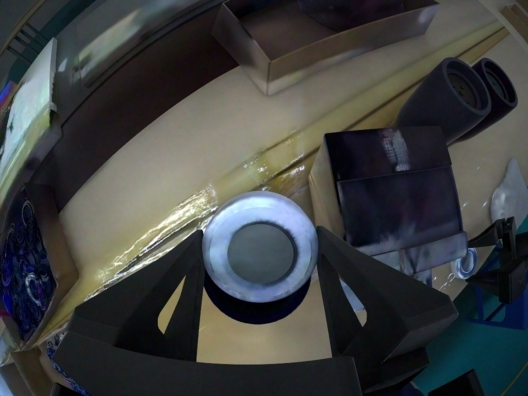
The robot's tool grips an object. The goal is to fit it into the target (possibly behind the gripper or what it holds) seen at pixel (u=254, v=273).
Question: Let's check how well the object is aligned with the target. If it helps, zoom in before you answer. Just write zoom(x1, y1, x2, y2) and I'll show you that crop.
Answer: zoom(140, 90, 390, 340)
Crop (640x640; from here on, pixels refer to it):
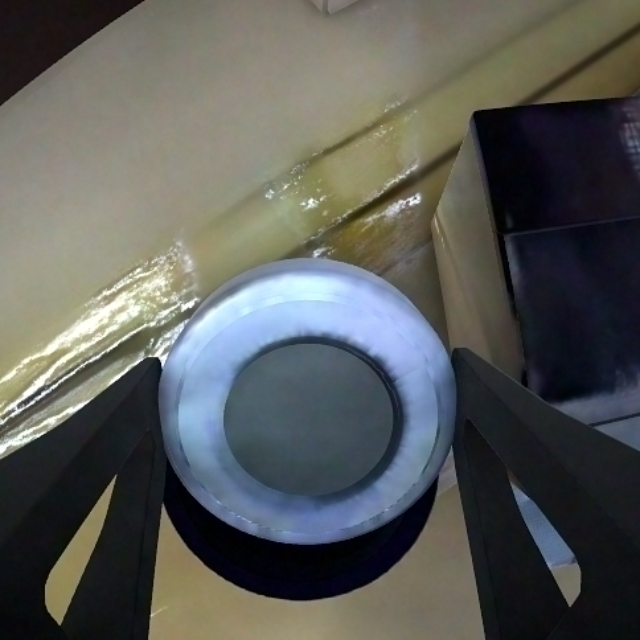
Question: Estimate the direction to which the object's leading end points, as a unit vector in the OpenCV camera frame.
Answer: [-0.03, -0.19, 0.98]
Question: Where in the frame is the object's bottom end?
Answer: [307, 395]
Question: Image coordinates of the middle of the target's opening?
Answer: [292, 468]
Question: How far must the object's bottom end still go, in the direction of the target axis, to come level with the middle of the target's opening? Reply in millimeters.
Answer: Unclear from nearly end-on: probably 16 to 32 mm. A look from the side would settle it.
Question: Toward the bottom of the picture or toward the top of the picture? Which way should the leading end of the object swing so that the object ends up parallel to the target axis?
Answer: Down
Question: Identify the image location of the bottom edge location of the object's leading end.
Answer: [306, 511]
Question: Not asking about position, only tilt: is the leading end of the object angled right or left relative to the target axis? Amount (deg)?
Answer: 7° left
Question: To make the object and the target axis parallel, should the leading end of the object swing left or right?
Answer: Right
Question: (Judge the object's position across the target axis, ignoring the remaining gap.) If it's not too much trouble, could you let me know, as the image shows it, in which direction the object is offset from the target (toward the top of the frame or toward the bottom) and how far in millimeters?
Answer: Toward the top of the frame, 20 mm
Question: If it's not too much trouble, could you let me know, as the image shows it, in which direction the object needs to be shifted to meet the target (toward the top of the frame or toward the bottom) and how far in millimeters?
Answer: Toward the bottom of the frame, 20 mm
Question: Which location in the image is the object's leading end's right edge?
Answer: [443, 388]
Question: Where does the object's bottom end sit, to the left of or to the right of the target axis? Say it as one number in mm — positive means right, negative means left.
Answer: 6
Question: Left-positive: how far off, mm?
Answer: -6 mm
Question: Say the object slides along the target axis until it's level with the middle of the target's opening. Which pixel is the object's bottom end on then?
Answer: [316, 391]
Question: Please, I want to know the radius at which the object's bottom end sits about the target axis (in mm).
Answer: 21
